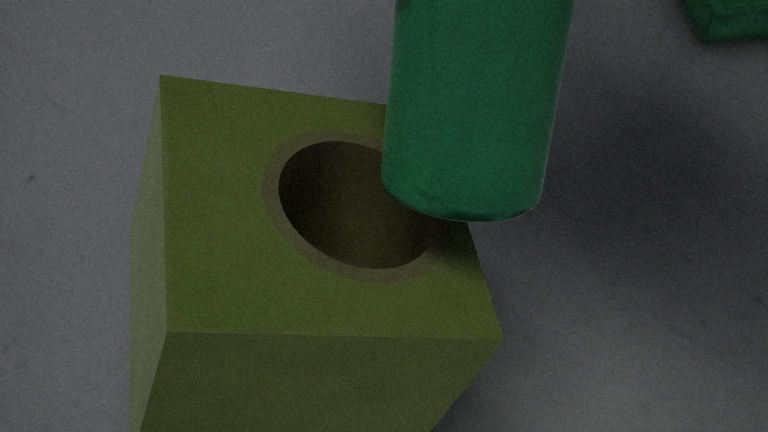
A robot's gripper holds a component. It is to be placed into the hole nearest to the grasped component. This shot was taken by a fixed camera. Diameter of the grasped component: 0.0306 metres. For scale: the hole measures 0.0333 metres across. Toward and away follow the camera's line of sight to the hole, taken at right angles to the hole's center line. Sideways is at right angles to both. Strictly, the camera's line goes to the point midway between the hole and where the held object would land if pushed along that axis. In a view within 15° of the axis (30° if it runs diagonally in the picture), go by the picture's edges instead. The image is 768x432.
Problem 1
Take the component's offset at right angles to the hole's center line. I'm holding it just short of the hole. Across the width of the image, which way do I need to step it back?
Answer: To the left.
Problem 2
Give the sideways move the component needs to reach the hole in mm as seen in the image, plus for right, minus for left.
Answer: -16.1 mm
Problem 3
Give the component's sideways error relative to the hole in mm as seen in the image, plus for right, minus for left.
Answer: +16.1 mm
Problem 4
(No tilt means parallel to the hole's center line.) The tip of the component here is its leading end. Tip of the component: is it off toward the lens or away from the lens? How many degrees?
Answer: Toward the lens, 16°
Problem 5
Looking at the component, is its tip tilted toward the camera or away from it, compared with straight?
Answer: toward
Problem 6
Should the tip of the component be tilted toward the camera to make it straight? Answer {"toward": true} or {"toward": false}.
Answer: {"toward": false}
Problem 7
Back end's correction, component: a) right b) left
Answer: a
